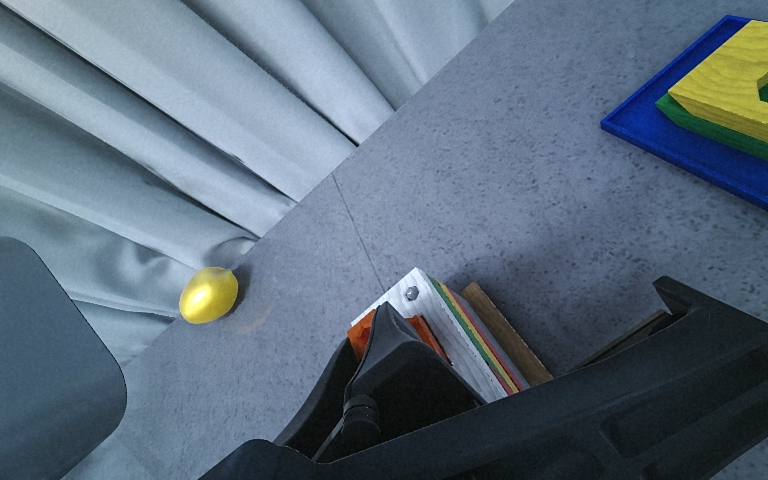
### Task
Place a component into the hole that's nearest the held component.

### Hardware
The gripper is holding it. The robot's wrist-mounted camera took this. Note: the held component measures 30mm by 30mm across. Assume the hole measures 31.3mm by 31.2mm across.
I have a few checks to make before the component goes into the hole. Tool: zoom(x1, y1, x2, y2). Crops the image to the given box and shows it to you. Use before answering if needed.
zoom(340, 300, 520, 480)
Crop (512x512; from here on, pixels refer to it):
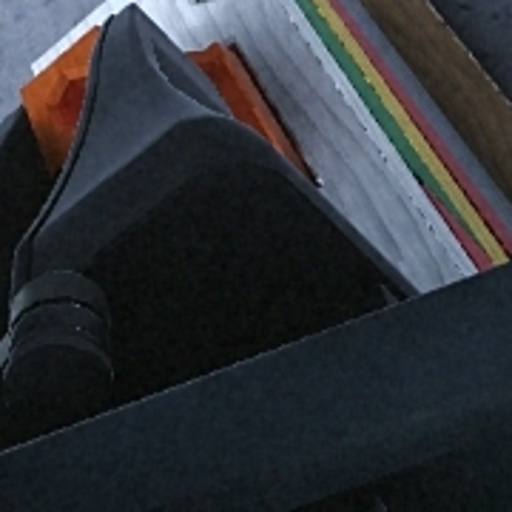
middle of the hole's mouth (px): (209, 156)
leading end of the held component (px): (211, 167)
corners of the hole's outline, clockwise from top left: (114, 133), (232, 36), (320, 183), (183, 286)
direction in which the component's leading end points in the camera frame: [0.57, 0.50, 0.65]
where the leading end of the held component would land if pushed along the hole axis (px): (223, 170)

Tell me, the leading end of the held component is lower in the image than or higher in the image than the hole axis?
lower

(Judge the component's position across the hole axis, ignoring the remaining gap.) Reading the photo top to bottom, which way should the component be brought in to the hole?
Toward the top

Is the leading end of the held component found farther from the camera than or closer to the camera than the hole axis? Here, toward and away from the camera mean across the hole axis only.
closer

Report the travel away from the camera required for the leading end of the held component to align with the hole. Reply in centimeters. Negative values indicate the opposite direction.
0.4

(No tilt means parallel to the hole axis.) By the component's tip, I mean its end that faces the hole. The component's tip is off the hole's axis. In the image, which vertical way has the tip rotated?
Down

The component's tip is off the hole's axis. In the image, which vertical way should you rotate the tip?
Up

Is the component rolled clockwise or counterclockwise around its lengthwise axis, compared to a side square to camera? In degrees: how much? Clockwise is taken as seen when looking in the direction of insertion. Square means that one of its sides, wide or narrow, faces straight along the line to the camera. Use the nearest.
32.2 deg clockwise

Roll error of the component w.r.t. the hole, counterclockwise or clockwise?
counterclockwise
